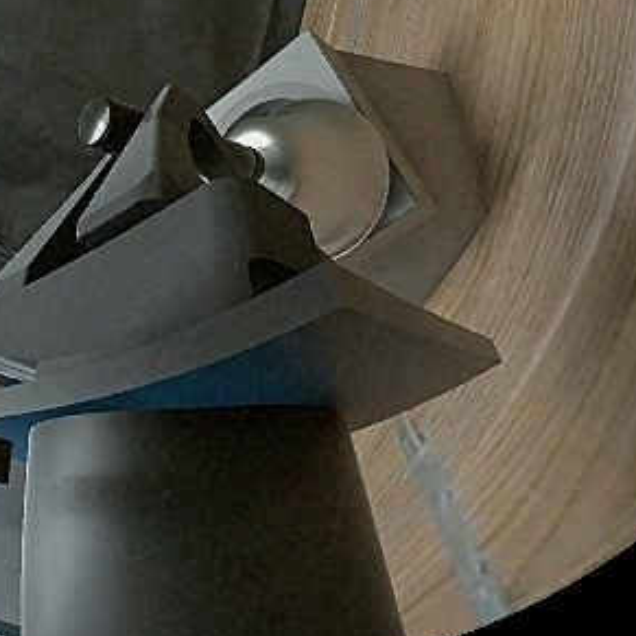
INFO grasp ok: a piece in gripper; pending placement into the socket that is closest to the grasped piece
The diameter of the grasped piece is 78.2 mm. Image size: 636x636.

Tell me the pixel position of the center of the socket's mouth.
(271, 173)

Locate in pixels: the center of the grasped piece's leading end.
(306, 180)

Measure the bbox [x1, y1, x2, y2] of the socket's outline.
[208, 98, 344, 252]

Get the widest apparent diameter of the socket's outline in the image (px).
159 px

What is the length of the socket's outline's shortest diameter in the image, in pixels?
132 px

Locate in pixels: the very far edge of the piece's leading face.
(238, 159)

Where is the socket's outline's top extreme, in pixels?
(296, 98)

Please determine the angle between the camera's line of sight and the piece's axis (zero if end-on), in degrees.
25.5°

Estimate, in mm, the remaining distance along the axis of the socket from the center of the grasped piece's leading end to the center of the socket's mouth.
6 mm

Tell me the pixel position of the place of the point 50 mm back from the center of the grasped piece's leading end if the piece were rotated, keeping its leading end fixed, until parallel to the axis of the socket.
(241, 159)

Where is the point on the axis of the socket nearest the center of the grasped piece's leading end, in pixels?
(263, 171)

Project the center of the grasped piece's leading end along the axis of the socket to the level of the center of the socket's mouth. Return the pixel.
(313, 182)

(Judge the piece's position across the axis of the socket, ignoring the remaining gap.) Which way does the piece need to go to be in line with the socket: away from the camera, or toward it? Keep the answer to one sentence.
It needs to go away from the camera.

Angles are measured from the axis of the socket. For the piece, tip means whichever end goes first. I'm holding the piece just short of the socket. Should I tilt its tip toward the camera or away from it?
Toward the camera.

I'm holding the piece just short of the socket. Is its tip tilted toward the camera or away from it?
Away from the camera.

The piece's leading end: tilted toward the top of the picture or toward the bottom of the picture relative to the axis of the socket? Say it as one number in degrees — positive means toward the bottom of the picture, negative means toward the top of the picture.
-2.3

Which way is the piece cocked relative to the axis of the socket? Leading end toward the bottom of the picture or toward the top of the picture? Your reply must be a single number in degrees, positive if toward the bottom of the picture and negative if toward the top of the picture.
-2.3
